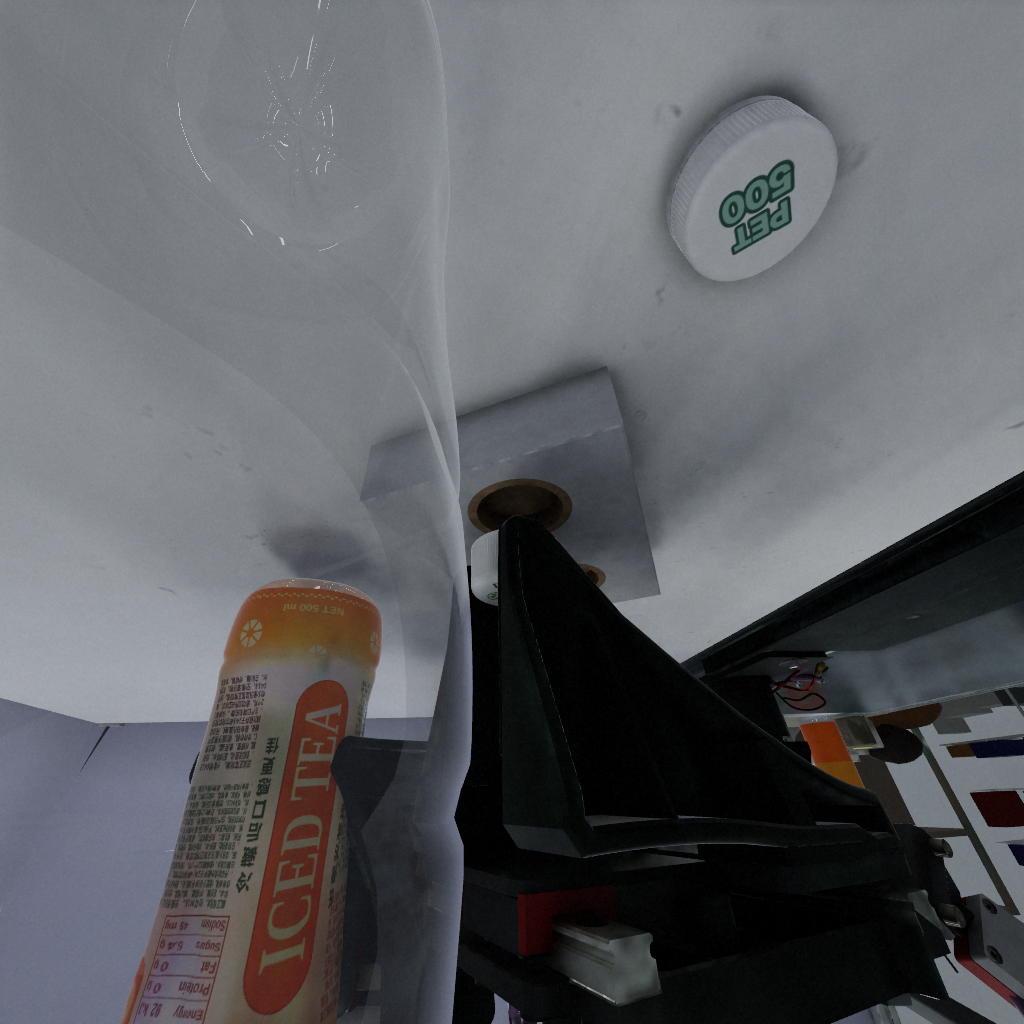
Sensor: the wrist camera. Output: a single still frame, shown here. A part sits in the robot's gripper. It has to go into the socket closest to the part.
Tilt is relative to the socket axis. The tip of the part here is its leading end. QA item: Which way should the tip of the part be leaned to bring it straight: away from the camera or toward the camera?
The tip should be leaned 2° away from the camera.
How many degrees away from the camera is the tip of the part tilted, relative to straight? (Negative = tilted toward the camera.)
-2°
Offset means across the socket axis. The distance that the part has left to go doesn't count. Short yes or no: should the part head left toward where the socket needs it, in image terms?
No
